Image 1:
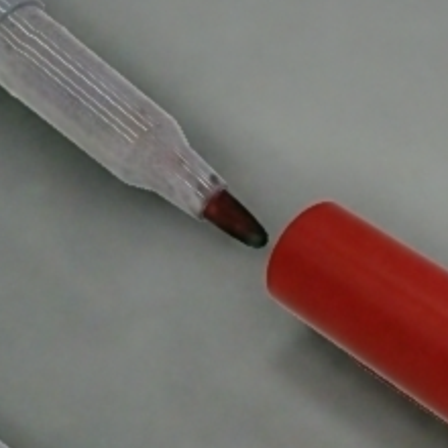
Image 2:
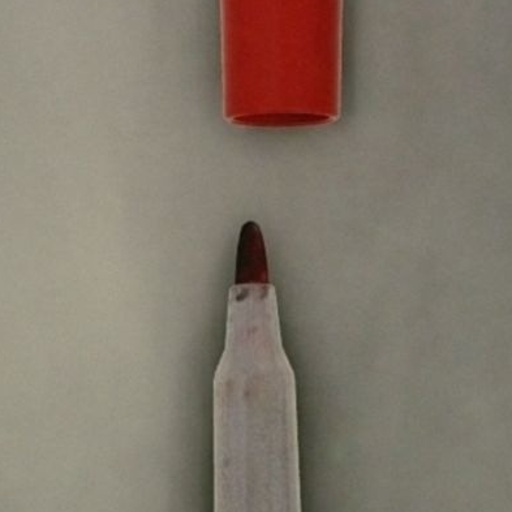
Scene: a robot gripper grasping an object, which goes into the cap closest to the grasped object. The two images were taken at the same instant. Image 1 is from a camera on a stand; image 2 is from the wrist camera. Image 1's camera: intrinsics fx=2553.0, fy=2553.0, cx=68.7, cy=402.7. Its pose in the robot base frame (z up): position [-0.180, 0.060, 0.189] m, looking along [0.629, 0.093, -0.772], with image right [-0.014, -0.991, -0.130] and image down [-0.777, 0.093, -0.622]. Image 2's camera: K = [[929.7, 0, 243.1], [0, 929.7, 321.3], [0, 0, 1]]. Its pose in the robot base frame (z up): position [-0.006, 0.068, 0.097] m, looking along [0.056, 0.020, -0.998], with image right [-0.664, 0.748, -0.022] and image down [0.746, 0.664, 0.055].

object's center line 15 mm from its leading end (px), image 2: (253, 366)
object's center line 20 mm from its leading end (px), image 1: (122, 129)
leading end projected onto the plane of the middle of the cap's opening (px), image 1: (333, 288)

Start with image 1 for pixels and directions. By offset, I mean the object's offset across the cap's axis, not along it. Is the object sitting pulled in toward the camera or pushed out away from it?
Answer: Pushed out away from the camera, 8.3 mm.

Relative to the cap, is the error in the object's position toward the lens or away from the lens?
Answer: Away from the lens
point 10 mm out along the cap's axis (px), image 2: (281, 227)
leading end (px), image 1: (265, 244)
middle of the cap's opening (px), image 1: (304, 251)

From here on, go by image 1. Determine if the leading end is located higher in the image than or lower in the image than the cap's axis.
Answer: lower

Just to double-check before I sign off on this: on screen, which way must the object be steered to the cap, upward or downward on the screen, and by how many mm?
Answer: Upward, 1.5 mm
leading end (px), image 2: (250, 221)
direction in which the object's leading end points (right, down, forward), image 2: [-0.02, -0.99, 0.13]

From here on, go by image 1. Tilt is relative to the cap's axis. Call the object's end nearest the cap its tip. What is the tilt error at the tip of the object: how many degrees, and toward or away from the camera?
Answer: 11° away from the camera
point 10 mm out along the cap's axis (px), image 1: (230, 203)
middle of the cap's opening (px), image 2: (281, 120)

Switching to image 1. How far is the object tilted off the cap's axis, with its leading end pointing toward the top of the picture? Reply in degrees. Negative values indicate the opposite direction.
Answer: -5
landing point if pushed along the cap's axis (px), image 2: (249, 130)

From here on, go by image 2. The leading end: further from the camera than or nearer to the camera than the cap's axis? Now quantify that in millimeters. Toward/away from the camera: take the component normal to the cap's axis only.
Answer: 7.9 mm further
